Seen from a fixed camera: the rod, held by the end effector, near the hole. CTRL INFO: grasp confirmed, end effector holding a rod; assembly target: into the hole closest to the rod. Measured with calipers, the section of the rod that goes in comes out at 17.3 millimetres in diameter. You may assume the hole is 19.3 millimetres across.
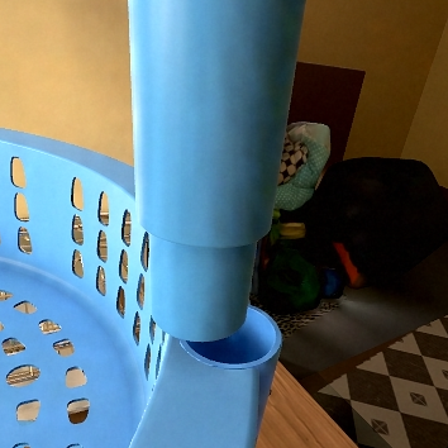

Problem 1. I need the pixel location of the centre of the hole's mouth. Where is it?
(229, 330)

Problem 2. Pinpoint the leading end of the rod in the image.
(199, 313)

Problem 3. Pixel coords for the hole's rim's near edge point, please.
(228, 363)

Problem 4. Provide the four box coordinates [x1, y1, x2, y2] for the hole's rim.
[183, 303, 274, 363]

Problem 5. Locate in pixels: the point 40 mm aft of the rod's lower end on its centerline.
(214, 63)

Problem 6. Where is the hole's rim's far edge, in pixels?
(231, 303)

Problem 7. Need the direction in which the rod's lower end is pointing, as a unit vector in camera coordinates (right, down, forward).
[-0.11, 0.86, 0.50]

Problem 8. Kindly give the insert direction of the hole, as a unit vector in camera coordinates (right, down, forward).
[-0.13, 0.83, 0.54]

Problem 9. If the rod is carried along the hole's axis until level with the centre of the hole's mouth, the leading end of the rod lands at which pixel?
(196, 351)

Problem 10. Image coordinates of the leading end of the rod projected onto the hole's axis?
(234, 294)

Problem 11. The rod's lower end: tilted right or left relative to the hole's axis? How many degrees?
Right, 1°

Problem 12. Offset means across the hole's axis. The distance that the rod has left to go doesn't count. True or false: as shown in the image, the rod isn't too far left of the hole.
False

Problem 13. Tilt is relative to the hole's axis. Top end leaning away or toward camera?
away

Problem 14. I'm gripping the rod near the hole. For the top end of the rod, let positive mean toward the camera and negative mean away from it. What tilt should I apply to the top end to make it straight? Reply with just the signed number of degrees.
3

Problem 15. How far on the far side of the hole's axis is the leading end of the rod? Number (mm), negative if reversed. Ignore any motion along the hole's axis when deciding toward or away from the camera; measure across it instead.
-7

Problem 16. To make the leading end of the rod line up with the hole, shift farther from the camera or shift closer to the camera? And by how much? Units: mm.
Farther, 7 mm
